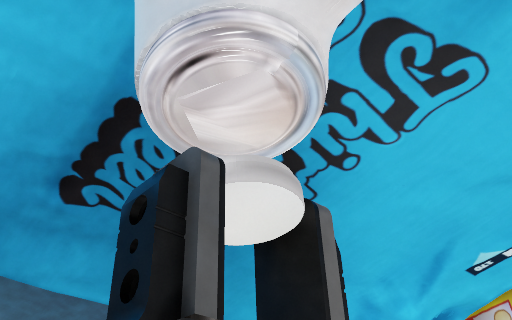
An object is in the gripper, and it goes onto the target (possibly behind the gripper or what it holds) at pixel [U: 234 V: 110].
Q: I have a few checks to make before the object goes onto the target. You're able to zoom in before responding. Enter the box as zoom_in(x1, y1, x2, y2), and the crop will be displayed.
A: zoom_in(80, 0, 390, 310)
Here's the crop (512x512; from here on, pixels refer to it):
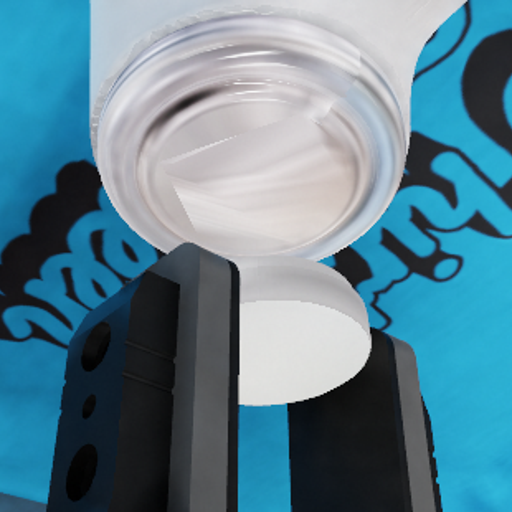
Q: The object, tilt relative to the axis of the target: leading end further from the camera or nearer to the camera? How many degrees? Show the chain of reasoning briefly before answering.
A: Leading end at (265, 310)
10 mm back along its center line: (269, 368)
If it were straight, that would be at (268, 363)
The difference has a component of 4.9 px further from the camera
At about 4.21 px/mm, that's 4.9 / 4.21 = 1.2 mm
Its tail end leans asin(1.2 / 10) = 7° that way, so its leading end points nearer to the camera
So: 7° nearer
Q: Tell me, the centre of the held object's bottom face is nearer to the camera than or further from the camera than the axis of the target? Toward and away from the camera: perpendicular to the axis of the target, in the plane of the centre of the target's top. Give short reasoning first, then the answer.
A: Leading end at (265, 310), target at (254, 182)
Gap along the axis ≈ 32.4 mm
Pushed straight on, it lands at (258, 169)
Its miss has a component of 12.8 px nearer to the camera
Scale that way ≈ 4.3 px/mm
Offset = 12.8 / 4.3 = 3.0 mm
So: nearer
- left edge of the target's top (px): (141, 187)
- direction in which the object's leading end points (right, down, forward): [-0.08, -0.80, 0.59]
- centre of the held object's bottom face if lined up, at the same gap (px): (260, 322)
